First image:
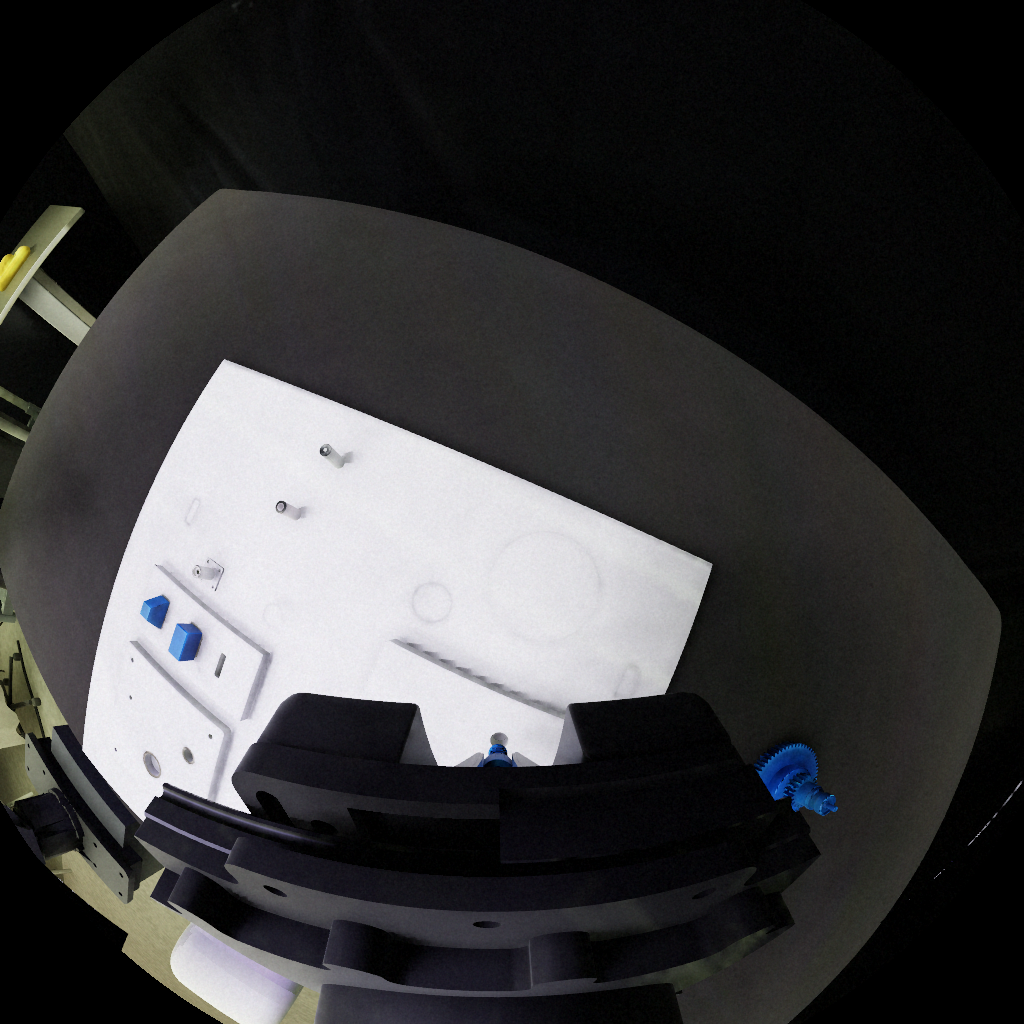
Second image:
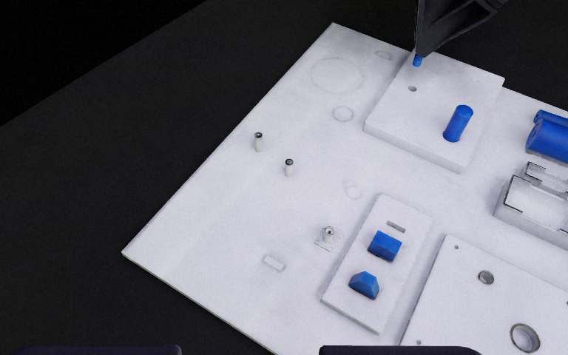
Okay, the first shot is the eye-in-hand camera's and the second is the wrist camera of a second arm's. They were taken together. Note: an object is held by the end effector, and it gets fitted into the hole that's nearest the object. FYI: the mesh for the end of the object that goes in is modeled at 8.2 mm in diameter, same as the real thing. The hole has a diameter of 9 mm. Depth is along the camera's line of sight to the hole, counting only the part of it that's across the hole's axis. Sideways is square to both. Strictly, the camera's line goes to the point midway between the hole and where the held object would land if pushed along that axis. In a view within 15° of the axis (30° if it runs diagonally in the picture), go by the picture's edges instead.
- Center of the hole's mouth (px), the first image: (499, 740)
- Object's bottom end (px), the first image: (497, 752)
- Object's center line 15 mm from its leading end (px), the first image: (497, 763)
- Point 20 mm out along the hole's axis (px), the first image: (498, 753)
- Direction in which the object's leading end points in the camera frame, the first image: [-0.03, 0.27, 0.96]
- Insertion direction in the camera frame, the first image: [-0.02, 0.24, 0.97]
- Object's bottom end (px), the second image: (416, 64)
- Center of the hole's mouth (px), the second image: (412, 88)
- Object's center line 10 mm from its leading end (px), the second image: (418, 56)
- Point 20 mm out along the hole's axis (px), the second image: (417, 74)
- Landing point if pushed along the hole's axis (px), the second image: (407, 88)
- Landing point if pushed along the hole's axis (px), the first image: (499, 731)
